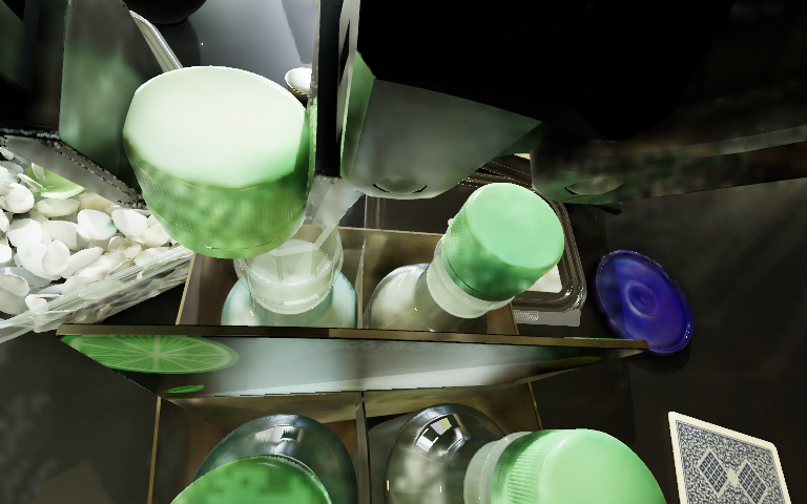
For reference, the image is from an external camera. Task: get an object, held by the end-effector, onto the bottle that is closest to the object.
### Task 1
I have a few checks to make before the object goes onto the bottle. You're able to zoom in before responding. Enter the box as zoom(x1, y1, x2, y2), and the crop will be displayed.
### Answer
zoom(100, 70, 450, 420)
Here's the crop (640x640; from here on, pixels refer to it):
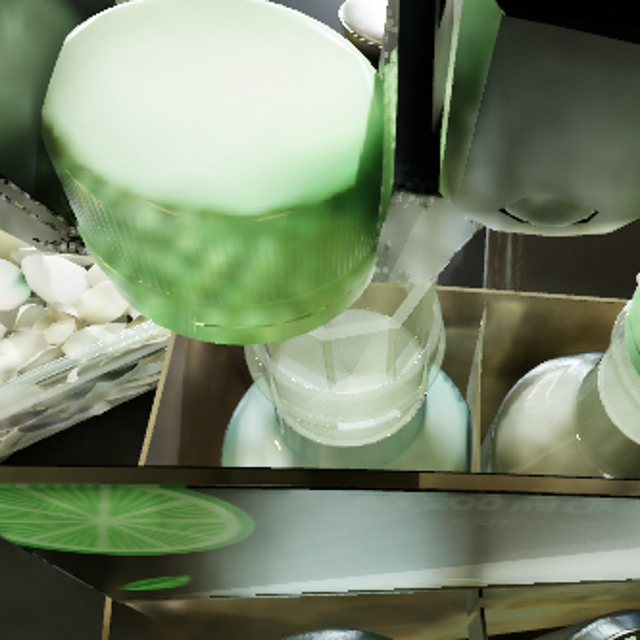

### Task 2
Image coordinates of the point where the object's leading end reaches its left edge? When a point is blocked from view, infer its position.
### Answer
(98, 241)

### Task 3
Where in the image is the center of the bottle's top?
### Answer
(343, 259)

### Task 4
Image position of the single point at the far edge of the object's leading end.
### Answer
(237, 138)

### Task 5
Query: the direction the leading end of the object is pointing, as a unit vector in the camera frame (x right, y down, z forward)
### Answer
[-0.30, 0.49, 0.82]

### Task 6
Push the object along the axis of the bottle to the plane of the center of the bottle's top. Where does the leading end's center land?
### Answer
(258, 270)

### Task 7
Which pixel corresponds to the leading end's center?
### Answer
(249, 233)

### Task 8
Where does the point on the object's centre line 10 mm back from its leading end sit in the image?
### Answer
(239, 163)

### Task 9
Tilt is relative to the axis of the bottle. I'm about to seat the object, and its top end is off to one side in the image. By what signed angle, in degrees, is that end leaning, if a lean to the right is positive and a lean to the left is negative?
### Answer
3.9°

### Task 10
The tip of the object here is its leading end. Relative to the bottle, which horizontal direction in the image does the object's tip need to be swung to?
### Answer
Right
